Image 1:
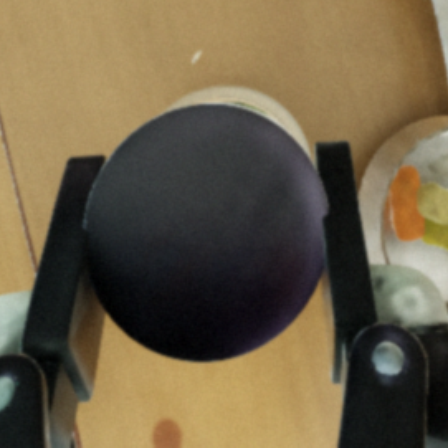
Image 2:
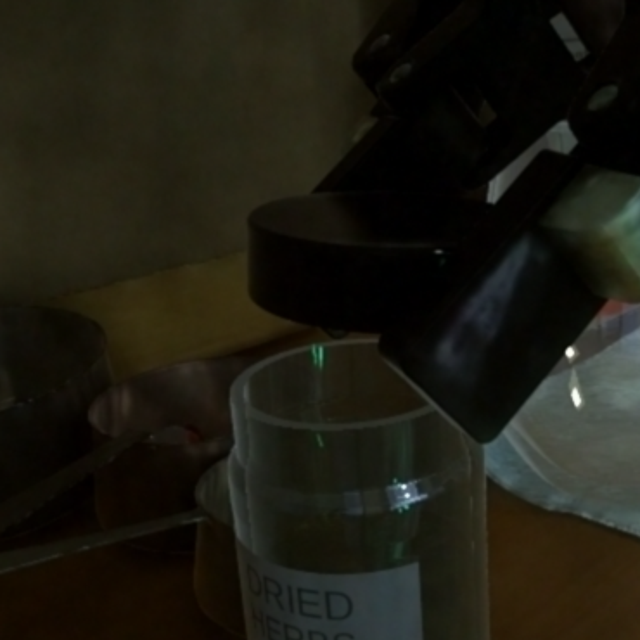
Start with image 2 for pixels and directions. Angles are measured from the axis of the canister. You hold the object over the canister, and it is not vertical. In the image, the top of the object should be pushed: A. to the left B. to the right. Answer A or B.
A
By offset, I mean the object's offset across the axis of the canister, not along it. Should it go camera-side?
Yes.
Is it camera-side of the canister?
No.
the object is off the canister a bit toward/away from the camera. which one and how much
away, 2 mm
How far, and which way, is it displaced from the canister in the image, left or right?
7 mm right
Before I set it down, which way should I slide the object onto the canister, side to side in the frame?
Left
